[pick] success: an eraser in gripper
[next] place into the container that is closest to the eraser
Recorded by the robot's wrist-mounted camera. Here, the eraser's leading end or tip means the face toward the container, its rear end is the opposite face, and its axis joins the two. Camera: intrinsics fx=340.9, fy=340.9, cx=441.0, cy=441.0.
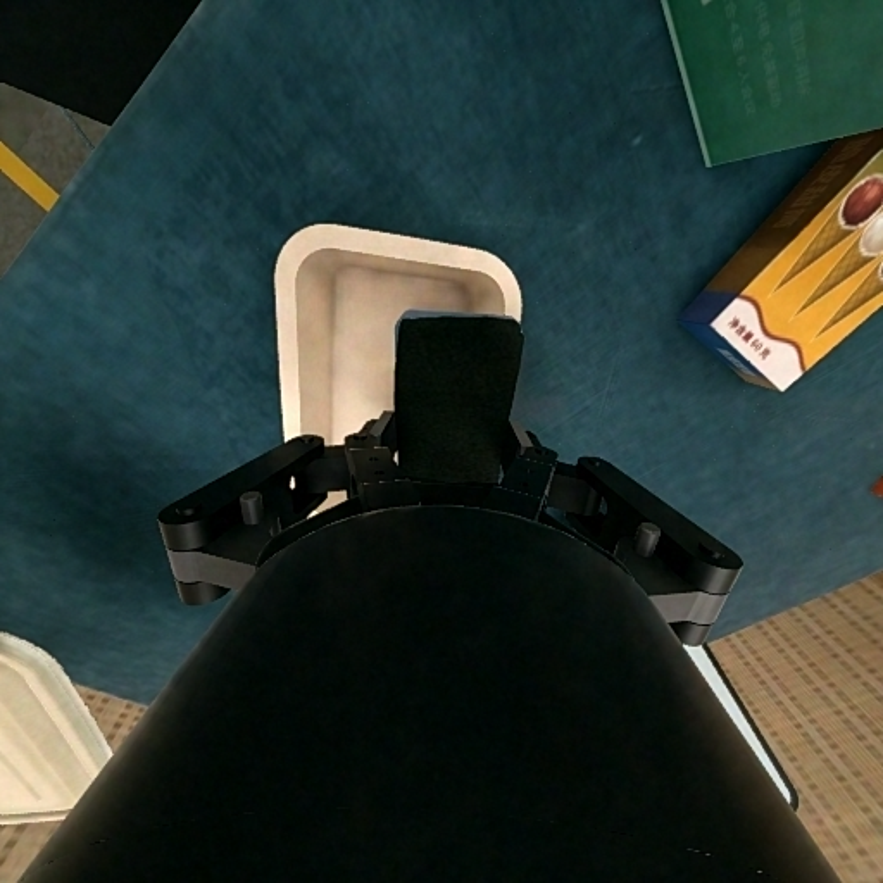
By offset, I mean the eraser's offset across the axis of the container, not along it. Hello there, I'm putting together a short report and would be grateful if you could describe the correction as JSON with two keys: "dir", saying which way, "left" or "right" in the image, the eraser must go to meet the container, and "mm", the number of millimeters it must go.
{"dir": "left", "mm": 32.6}

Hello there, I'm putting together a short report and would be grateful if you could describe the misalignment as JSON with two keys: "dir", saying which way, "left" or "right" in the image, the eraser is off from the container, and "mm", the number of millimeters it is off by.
{"dir": "right", "mm": 32.6}

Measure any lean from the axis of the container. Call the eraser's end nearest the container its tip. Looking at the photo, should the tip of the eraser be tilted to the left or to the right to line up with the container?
To the left.

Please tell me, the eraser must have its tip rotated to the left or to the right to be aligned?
To the left.

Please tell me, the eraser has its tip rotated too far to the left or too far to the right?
Too far to the right.

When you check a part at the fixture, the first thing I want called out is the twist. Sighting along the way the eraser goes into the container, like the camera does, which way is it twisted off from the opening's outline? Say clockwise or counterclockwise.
counterclockwise

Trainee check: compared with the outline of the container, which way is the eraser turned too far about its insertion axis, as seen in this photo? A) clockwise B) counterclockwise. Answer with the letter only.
B

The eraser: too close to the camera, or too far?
Too close

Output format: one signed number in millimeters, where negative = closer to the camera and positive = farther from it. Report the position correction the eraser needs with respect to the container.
1.8

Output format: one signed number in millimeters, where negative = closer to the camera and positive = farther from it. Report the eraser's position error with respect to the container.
-1.8

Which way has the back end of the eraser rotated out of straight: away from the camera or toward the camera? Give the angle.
Away from the camera, 5°

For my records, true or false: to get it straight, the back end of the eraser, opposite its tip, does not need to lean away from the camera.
True

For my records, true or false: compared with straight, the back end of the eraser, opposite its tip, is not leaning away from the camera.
False
